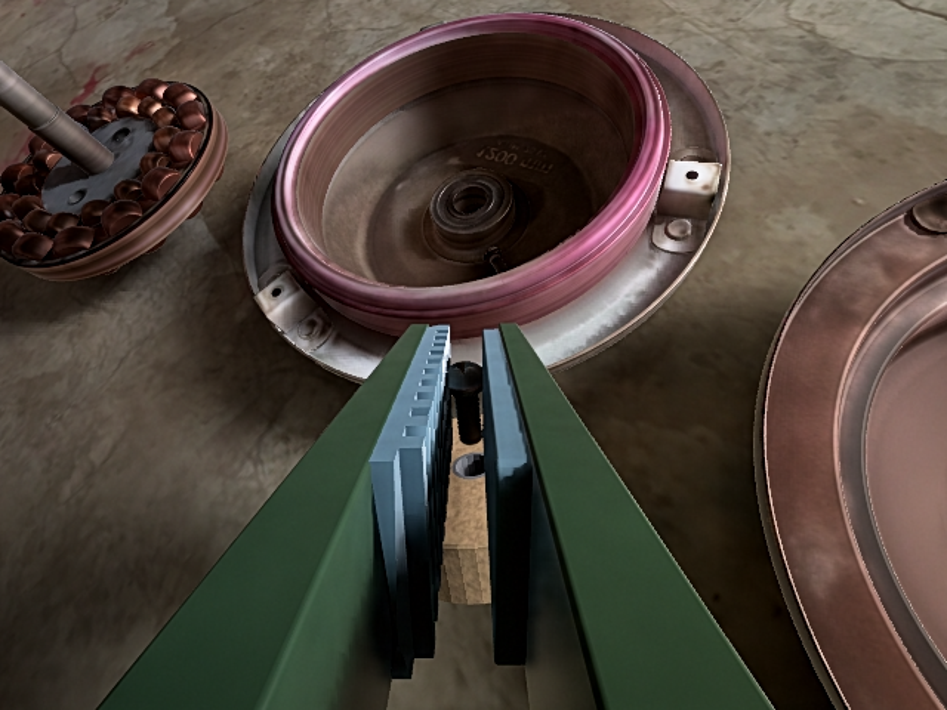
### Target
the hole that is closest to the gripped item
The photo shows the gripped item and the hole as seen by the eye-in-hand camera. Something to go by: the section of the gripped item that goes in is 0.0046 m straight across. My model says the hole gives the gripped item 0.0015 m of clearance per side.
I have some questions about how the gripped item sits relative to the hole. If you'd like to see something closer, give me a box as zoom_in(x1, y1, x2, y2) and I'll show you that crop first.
zoom_in(340, 350, 580, 590)
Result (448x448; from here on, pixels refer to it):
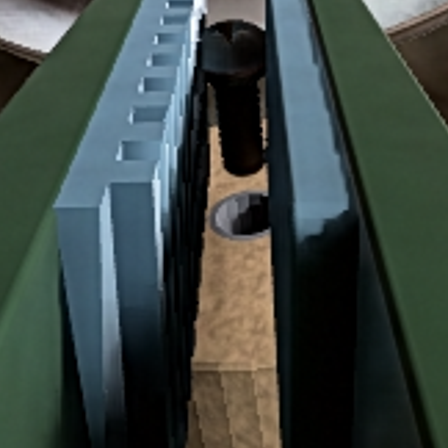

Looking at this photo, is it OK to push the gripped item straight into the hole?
No. Tilt the gripped item's back end 5° farther from the camera, pivoting on its leading end. Move the gripped item 4.8 mm farther from the camera. Then guide it straight in.

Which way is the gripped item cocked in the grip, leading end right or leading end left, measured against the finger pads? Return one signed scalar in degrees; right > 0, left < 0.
4

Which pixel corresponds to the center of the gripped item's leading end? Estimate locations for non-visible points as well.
(244, 164)

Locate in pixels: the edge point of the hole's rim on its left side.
(215, 219)

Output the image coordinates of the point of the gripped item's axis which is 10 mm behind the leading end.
(235, 84)

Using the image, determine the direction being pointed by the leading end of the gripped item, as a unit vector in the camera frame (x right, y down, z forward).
[0.09, 0.90, 0.44]

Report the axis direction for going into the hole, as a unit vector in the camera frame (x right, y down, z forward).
[0.12, 0.92, 0.36]

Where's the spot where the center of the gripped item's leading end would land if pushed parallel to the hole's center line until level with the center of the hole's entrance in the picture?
(255, 239)

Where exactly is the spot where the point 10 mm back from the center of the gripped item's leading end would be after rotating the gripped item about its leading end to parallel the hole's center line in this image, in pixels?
(232, 80)
